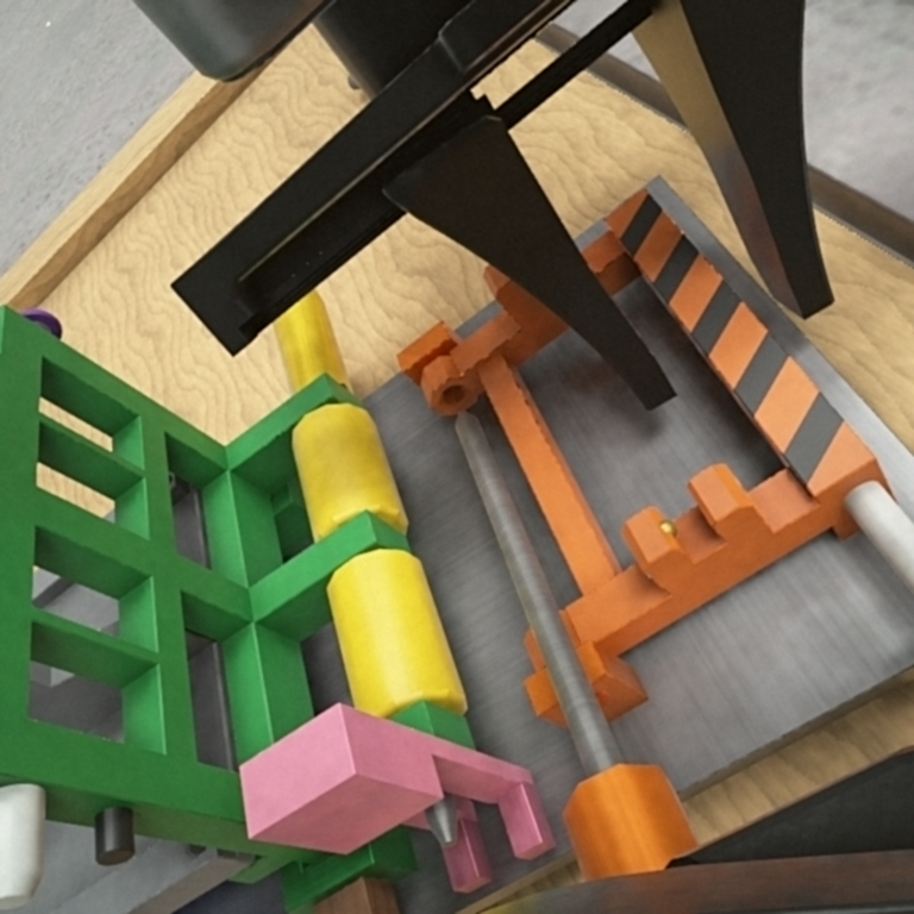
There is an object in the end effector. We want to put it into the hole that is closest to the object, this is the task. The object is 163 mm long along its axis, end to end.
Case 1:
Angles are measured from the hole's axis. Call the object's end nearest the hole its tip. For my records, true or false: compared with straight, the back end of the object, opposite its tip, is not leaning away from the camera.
True

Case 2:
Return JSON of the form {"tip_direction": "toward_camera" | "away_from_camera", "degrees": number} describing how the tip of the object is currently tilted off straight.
{"tip_direction": "away_from_camera", "degrees": 15}

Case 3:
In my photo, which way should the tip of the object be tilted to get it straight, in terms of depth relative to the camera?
Toward the camera

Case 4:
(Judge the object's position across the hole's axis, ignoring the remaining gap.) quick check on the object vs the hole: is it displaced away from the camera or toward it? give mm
away from the camera, 2.4 mm
